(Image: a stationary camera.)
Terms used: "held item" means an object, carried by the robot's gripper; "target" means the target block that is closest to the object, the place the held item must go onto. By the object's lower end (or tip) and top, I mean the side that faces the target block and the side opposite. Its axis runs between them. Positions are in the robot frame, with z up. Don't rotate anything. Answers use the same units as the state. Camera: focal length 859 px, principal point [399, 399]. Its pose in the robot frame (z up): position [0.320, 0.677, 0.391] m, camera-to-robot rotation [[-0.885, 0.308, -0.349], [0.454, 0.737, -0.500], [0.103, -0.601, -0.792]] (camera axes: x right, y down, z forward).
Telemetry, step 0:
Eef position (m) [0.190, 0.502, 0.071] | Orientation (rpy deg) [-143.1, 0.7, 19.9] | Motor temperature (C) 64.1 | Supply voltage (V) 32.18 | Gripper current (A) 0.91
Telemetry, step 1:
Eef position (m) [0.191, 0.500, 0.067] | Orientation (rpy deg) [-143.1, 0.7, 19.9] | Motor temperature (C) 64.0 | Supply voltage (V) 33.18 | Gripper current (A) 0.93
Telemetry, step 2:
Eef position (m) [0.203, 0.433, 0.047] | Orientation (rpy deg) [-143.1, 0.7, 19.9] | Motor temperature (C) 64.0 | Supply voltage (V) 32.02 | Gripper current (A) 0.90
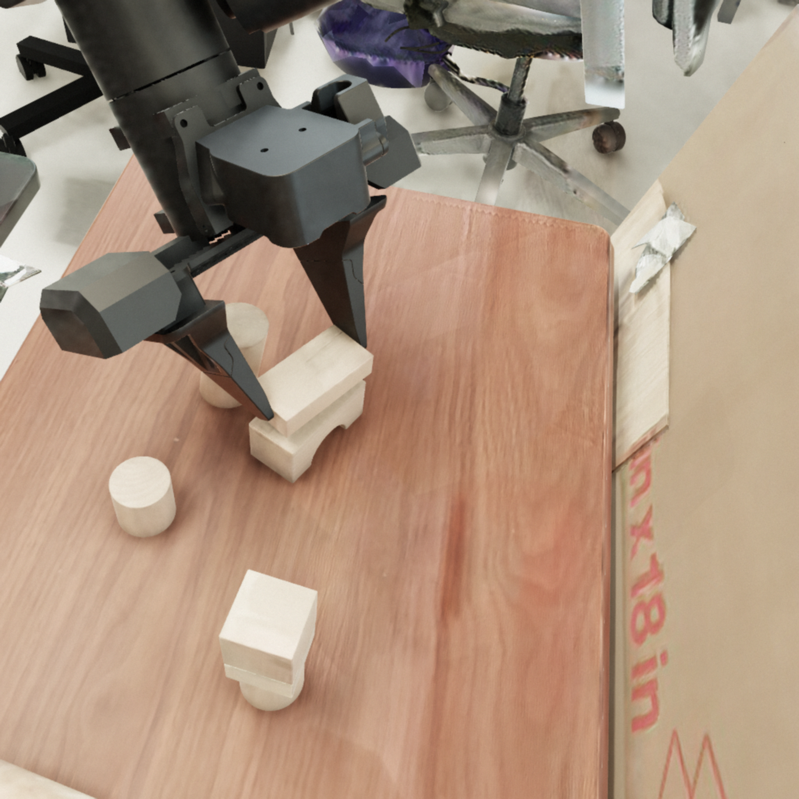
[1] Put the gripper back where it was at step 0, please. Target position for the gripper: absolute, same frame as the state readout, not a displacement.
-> [0.190, 0.502, 0.071]

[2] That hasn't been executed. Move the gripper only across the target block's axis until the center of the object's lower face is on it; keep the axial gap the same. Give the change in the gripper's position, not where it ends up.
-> [0.001, 0.000, 0.000]
